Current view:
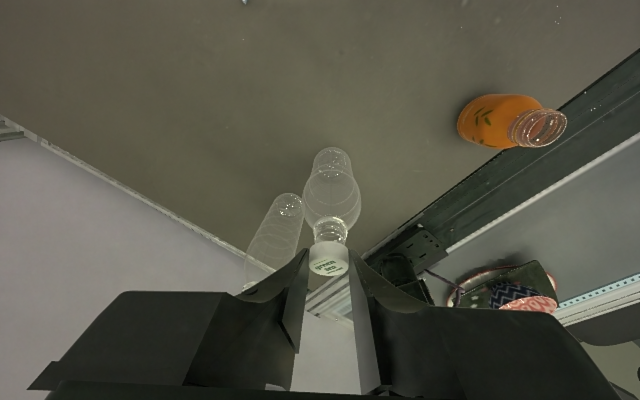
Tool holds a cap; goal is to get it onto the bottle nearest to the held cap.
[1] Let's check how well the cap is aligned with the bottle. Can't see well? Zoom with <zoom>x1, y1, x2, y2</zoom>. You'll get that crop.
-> <zoom>270, 190, 370, 290</zoom>
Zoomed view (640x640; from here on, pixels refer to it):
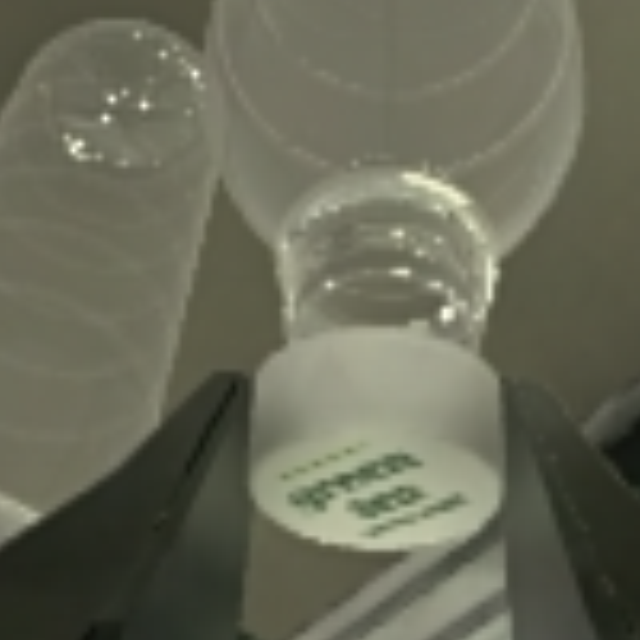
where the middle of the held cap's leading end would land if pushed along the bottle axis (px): (379, 329)
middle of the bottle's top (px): (384, 342)
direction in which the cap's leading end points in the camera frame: [0.05, -0.69, 0.72]
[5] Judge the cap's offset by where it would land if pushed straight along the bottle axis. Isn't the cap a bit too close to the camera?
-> Yes
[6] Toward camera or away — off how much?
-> 2.2 mm toward the camera.
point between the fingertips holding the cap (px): (376, 366)
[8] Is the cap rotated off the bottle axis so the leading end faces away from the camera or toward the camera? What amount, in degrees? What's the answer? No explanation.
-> toward, 15°
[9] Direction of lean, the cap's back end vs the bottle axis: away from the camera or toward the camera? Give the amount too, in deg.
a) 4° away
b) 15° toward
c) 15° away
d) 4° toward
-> c
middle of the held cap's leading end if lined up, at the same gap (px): (382, 411)
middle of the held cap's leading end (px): (376, 397)
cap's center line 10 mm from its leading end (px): (375, 474)
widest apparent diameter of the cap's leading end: 250 px
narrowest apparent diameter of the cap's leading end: 133 px
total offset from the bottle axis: 2.4 mm
